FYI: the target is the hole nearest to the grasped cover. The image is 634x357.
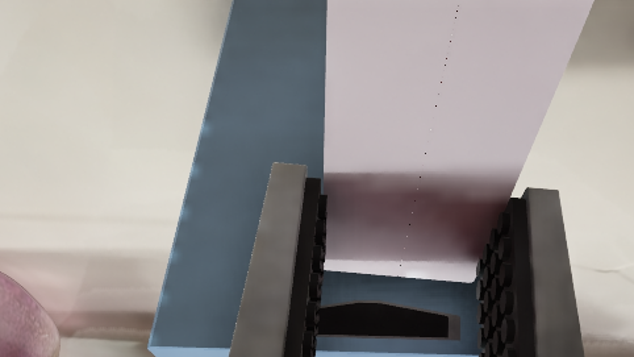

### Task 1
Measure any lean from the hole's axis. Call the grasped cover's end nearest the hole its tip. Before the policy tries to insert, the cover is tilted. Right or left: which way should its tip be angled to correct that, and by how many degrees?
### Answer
Right, 9 degrees
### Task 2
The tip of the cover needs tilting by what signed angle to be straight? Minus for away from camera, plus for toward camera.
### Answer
-3°
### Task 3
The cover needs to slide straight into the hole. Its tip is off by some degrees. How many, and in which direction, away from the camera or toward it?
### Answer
3 degrees, toward the camera.
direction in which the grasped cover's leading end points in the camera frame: [-0.10, 0.56, 0.82]
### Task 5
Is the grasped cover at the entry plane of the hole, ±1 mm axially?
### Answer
no
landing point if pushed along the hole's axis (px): (399, 291)
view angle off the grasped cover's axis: 32°
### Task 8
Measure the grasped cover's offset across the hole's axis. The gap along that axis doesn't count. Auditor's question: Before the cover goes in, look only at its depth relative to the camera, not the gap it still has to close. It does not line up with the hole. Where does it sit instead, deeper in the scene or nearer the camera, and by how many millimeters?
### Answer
Deeper in the scene, 4.3 mm
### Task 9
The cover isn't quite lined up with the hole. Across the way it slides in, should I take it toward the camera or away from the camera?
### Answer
toward
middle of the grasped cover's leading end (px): (397, 271)
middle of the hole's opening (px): (368, 319)
